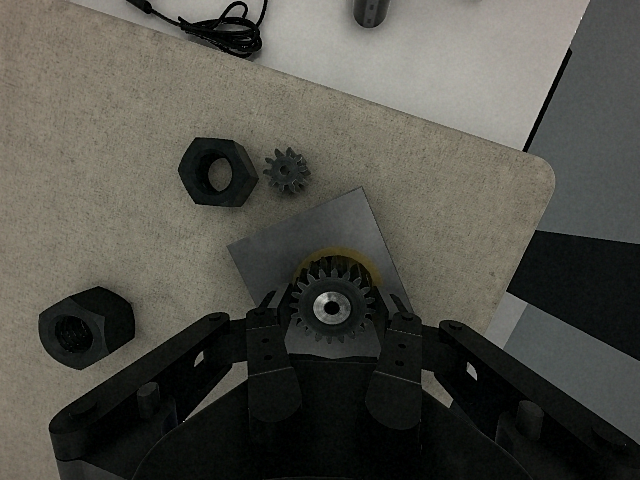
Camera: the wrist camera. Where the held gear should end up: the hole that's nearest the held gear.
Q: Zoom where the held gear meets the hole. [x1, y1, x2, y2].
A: [260, 220, 400, 360]
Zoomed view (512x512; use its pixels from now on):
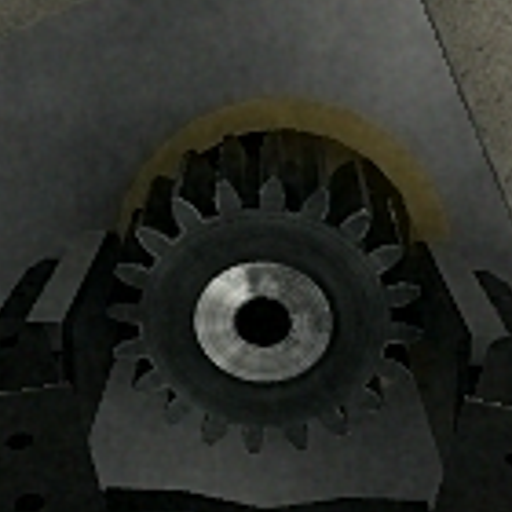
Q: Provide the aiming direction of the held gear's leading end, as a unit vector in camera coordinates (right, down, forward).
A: [0.06, -0.29, 0.95]
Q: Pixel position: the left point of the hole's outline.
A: [144, 260]
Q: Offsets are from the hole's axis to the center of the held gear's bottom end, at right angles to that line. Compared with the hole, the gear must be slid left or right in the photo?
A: Right
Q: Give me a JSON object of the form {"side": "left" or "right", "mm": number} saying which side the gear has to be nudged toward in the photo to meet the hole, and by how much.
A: {"side": "right", "mm": 3.1}
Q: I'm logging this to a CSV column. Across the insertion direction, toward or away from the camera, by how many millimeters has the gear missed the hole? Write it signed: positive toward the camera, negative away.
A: 2.2
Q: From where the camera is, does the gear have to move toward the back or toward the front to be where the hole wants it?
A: back
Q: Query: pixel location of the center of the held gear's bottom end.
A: [264, 260]
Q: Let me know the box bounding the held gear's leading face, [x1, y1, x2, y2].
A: [127, 131, 404, 378]
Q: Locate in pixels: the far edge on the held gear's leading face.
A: [263, 380]
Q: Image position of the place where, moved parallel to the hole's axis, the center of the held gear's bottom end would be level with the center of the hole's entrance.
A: [264, 251]
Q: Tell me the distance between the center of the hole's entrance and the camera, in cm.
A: 16.8 cm
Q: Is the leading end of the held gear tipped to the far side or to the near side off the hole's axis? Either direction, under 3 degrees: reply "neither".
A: near side
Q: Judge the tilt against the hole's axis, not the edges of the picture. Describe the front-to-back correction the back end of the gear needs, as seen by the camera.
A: Leaning toward the camera
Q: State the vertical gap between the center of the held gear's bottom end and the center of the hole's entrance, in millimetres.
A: 4.5 mm
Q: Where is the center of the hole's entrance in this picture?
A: [281, 263]
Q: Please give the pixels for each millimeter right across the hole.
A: 5.4
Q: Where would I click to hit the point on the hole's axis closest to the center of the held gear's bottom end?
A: [281, 272]
